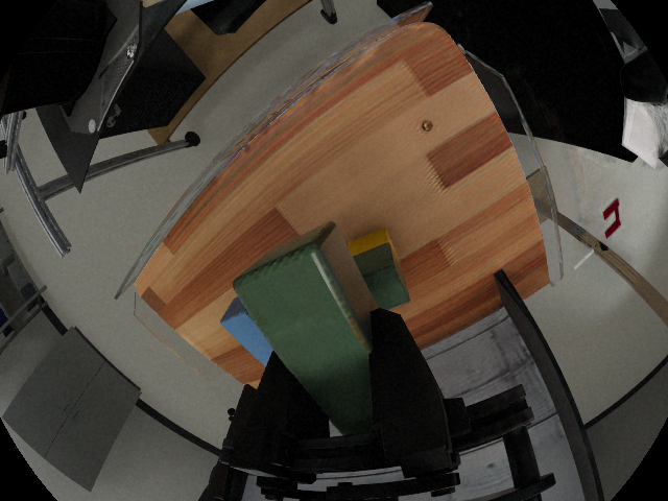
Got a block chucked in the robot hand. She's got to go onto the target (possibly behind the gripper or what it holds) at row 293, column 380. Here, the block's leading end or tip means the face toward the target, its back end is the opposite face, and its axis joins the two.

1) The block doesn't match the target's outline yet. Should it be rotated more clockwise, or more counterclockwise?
It should be rotated more counterclockwise.
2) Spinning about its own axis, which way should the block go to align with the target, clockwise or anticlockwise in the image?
It should go anticlockwise.
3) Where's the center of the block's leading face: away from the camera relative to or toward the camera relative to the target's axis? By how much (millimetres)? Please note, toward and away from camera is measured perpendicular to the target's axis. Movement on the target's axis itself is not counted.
toward, 14.4 mm
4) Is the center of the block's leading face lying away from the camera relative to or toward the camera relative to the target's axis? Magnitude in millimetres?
toward, 14.4 mm
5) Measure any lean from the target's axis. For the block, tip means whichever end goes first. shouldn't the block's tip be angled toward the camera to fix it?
yes
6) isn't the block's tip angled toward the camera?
no
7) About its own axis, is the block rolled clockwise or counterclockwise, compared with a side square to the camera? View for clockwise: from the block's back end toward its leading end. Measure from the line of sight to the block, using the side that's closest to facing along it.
counterclockwise
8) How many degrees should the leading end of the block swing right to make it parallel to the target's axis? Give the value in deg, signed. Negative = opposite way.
-3.9
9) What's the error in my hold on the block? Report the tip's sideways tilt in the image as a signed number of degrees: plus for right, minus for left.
3.9°
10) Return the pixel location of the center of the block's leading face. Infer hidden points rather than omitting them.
(350, 330)
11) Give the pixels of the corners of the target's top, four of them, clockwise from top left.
(344, 284), (392, 263), (413, 300), (368, 318)
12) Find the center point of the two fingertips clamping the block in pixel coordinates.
(344, 341)
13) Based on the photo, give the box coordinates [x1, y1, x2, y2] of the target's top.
[344, 263, 413, 318]
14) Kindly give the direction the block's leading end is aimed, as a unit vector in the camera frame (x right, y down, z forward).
[0.17, -0.30, 0.94]
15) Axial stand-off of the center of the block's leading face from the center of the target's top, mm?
43.0 mm
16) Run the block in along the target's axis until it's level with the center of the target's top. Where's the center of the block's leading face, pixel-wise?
(353, 273)
